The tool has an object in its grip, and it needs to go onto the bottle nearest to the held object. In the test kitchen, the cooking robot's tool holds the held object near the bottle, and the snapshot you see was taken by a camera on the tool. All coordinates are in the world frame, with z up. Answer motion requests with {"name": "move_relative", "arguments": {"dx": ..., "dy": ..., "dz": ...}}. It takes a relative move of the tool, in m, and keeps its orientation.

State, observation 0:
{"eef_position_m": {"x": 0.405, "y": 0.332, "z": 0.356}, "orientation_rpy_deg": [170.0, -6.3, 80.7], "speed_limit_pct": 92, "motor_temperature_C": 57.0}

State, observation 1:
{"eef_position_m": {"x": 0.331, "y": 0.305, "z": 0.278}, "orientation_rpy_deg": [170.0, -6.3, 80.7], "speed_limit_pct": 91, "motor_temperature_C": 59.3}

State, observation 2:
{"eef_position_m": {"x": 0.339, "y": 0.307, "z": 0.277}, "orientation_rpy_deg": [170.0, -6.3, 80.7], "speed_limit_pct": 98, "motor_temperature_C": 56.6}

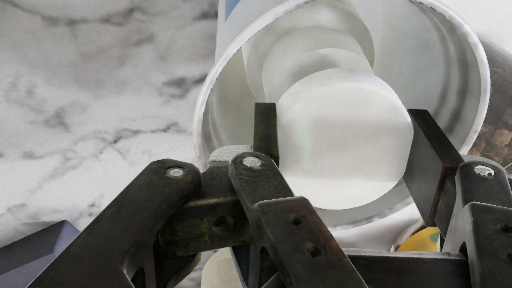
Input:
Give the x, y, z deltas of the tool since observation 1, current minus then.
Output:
{"x": 0.008, "y": 0.002, "z": -0.001}
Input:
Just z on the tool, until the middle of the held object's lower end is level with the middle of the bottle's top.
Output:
{"name": "move_relative", "arguments": {"dx": 0.000, "dy": 0.000, "dz": -0.018}}
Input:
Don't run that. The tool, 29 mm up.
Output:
{"name": "move_relative", "arguments": {"dx": 0.000, "dy": 0.000, "dz": 0.029}}
